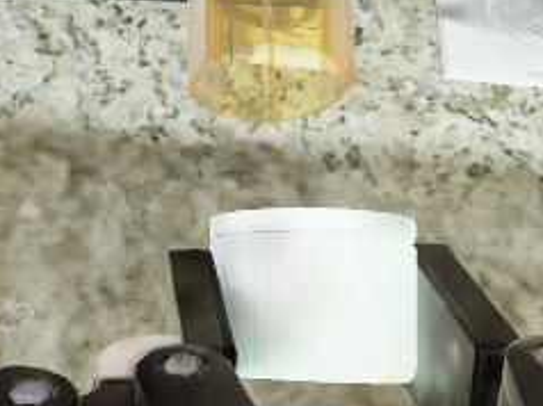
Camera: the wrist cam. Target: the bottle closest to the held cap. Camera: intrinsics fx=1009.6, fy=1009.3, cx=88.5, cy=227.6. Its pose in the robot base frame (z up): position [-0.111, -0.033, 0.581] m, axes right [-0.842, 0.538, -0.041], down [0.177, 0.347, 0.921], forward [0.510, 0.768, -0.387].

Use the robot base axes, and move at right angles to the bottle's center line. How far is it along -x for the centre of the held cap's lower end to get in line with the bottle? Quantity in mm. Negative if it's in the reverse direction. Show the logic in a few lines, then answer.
Move right ≈ -5.5 mm, along [-0.93, 0.36, 0.00]
Move to the far side ≈ -7.6 mm, along [0.36, 0.93, 0.00]
x: -5.5 × -0.93 + -7.6 × 0.36 = 2.4 mm
=> -2.4

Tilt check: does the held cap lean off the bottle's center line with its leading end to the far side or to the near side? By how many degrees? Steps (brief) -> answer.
If it were straight, the held cap would be seen about 67° from end-on
It's seen about 82° from end-on
Its tail end leans 82 - 67 = 15° to the far side, so its leading end points to the near side
=> 15 deg to the near side

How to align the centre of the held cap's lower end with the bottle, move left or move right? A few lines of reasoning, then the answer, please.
Leading end at (310, 220), bottle at (269, 84)
Gap along the axis ≈ 20.8 mm
Pushed straight on, it lands at (304, 106)
Its miss has a component of 34.1 px right
Scale that way ≈ 6.25 px/mm
Offset = 34.1 / 6.25 = 5.5 mm
=> Left

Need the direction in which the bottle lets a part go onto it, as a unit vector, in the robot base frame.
[0.00, 0.00, -1.00]

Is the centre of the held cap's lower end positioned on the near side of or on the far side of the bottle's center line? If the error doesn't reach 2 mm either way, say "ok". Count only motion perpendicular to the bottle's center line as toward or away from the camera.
Far side

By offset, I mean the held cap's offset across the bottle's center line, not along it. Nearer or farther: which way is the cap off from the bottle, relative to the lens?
Farther

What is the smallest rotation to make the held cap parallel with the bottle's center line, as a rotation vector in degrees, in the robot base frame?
[13, -9, 0]

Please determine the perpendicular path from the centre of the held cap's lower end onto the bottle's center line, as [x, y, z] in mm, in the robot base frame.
[2.3, -9.1, 0.0]

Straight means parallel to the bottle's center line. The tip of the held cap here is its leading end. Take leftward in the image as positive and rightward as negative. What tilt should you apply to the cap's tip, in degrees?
3°

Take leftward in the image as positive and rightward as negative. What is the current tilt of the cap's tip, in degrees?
-3°

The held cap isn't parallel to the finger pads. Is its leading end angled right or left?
Right
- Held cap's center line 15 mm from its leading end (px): (308, 315)
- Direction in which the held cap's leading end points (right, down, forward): [0.04, -0.99, 0.12]
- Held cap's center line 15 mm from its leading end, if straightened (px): (314, 311)
